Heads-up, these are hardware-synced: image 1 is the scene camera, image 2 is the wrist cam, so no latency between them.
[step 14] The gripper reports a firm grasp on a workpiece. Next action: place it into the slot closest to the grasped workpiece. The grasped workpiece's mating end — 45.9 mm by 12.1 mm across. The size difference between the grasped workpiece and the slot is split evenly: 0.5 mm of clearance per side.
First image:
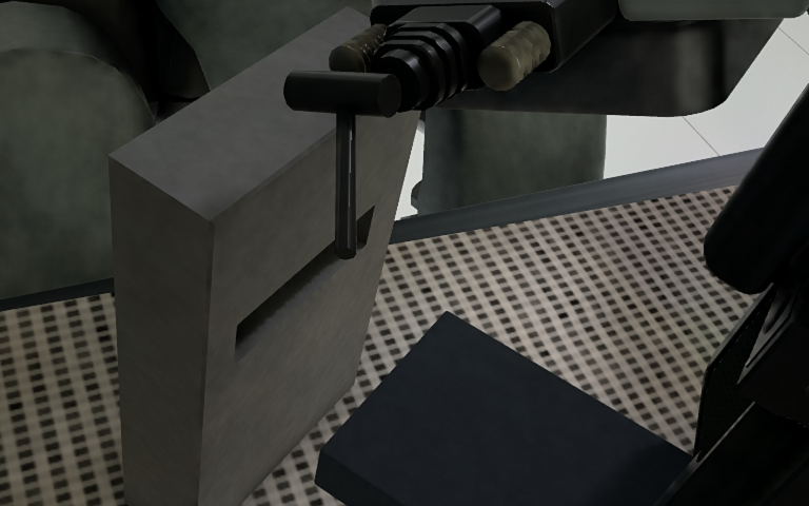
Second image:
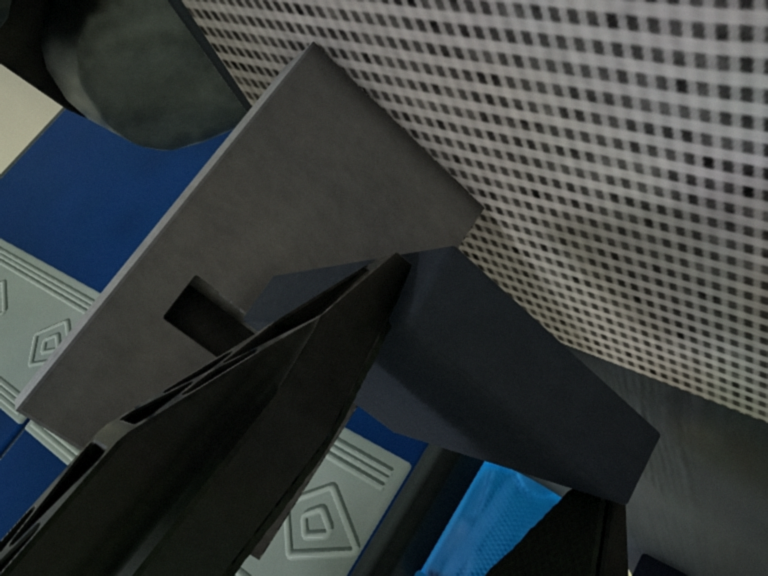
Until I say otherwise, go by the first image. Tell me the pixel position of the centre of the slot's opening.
x=307, y=281
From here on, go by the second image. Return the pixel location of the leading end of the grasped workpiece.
x=336, y=356
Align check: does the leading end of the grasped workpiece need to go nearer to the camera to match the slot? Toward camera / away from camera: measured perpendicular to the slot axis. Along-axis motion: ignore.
Yes
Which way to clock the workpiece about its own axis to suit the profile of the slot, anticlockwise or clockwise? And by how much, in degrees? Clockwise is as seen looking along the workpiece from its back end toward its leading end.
Clockwise, 1°
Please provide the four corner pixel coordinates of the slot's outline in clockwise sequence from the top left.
x=195, y=274, x=337, y=382, x=309, y=424, x=162, y=317
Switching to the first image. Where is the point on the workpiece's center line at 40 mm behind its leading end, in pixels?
x=551, y=502
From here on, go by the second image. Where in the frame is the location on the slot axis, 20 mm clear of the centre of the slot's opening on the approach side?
x=281, y=356
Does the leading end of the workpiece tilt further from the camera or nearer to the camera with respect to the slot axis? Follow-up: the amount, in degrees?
0°
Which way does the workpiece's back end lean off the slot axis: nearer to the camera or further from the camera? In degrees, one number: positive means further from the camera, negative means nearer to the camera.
0
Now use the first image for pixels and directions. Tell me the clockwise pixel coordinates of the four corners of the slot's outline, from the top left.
x=237, y=325, x=375, y=204, x=366, y=244, x=233, y=366
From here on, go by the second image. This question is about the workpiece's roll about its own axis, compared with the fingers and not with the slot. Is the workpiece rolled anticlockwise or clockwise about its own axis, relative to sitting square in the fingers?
Anticlockwise
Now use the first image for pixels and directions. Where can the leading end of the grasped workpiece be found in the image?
x=382, y=391
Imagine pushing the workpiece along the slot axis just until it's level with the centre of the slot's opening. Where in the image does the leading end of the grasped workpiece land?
x=280, y=322
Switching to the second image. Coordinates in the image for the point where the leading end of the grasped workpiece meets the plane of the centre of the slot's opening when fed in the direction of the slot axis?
x=294, y=351
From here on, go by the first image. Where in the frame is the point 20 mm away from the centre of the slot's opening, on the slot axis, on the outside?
x=383, y=330
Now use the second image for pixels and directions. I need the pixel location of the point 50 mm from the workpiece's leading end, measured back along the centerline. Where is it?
x=456, y=375
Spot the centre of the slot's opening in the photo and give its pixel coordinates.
x=254, y=351
